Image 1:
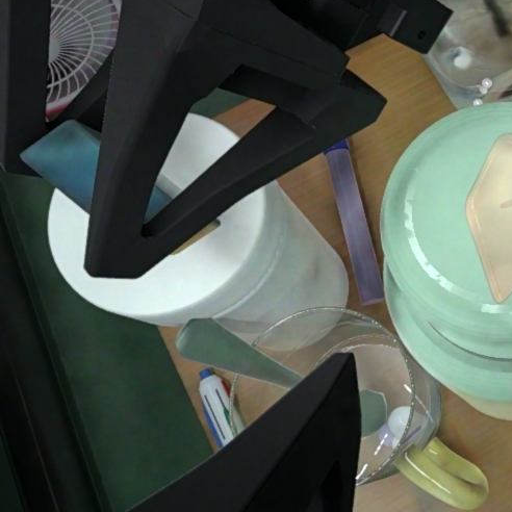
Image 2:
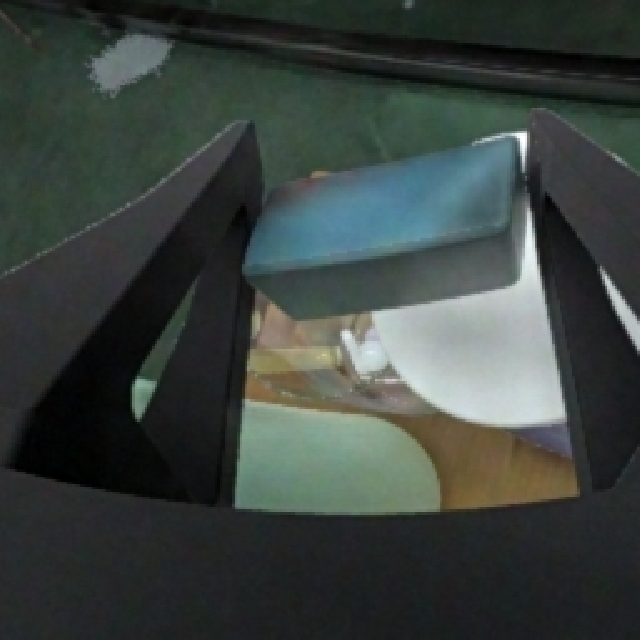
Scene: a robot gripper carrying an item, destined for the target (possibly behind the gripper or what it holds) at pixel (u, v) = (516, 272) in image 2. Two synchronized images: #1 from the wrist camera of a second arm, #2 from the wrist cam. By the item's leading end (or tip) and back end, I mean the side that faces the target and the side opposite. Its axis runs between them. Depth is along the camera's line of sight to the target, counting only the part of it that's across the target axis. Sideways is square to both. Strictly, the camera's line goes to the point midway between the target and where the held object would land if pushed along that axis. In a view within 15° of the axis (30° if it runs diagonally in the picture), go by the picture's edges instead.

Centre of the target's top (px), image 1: [156, 209]
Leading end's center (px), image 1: [151, 202]
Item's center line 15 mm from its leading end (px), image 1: [119, 188]
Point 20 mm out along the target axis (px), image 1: [129, 192]
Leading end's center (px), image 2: [412, 265]
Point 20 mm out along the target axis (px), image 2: [499, 252]
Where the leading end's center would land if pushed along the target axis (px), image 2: [457, 297]
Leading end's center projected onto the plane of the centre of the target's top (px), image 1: [193, 228]
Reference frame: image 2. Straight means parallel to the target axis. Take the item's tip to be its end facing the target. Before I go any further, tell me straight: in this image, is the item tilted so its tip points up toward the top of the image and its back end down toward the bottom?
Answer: No
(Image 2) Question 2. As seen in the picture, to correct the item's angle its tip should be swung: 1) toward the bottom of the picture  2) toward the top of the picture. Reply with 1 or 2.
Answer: 2
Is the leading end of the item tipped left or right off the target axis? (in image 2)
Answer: Left
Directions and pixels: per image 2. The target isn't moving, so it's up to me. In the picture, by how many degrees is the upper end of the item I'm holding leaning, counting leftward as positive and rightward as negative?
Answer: -6°
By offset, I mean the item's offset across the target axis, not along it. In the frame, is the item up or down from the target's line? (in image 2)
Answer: It's down from the line in the frame.
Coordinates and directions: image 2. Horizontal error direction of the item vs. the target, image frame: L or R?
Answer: L
